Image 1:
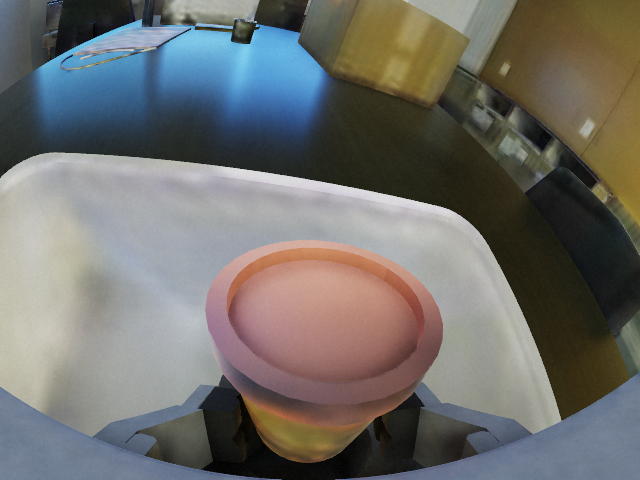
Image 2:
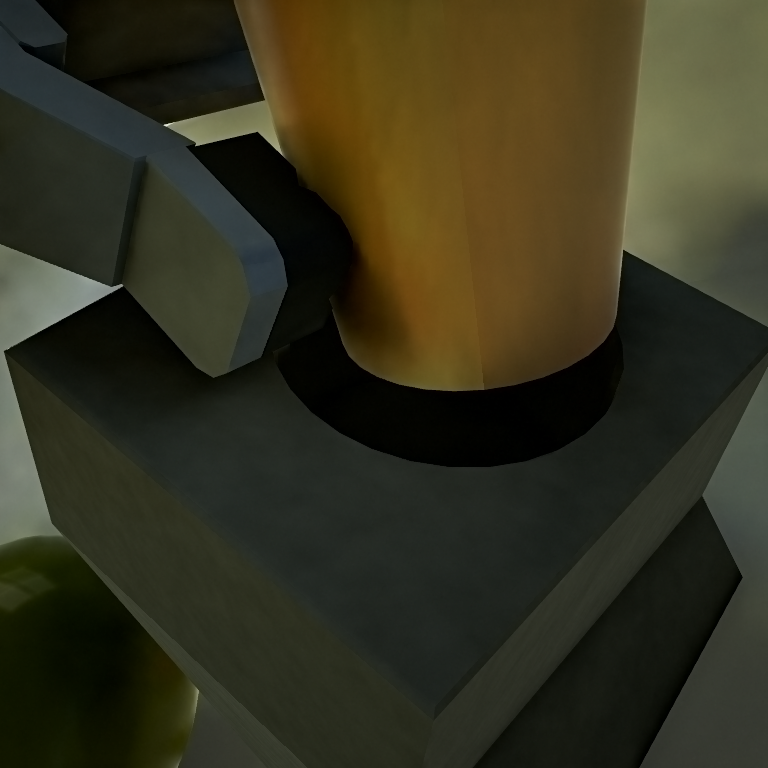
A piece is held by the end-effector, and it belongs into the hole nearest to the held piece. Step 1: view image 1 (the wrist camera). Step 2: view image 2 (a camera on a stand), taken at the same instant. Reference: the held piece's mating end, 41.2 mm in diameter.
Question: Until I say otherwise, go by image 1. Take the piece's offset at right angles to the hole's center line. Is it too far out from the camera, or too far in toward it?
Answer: Too far out from the camera, 4.2 mm.
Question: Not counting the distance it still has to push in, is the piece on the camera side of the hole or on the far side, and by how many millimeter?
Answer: On the far side, 4.2 mm.
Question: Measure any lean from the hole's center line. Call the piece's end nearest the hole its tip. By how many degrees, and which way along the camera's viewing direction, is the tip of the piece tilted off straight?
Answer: 18° away from the camera
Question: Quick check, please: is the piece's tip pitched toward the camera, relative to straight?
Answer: No
